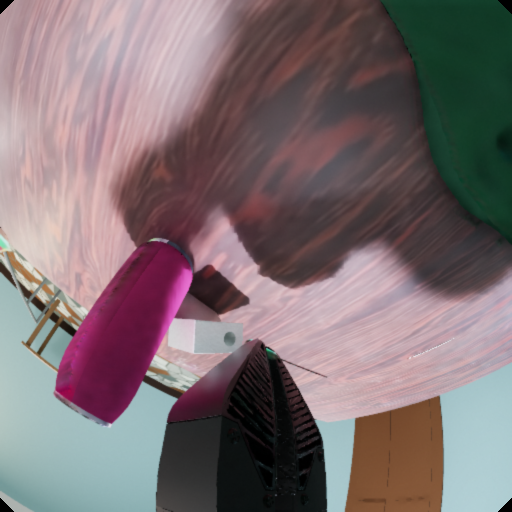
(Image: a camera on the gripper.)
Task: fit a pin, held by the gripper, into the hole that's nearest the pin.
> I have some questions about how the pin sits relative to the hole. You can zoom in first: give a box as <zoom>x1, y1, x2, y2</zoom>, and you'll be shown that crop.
<zoom>190, 290, 310, 410</zoom>
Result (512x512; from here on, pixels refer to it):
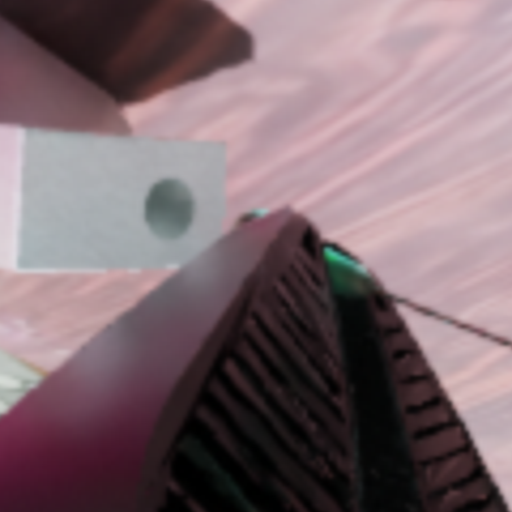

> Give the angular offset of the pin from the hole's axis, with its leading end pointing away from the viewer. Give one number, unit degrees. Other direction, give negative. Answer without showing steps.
5.6

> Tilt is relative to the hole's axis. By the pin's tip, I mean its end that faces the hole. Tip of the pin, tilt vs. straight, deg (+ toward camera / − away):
-5.6°

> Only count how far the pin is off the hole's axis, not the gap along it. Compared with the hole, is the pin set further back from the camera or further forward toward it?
Further forward

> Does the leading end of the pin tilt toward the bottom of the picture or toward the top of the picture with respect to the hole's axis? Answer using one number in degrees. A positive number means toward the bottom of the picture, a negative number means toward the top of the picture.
-11.3

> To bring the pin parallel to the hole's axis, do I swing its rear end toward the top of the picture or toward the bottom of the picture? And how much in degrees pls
up, 11.3°

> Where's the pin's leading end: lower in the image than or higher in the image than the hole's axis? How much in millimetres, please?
lower, 2.1 mm
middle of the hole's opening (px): (170, 209)
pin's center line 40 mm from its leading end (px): (503, 342)
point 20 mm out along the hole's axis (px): (268, 219)

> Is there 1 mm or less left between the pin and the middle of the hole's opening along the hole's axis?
no
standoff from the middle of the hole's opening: 22.8 mm
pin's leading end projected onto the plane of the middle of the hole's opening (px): (139, 220)
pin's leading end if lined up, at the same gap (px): (284, 221)
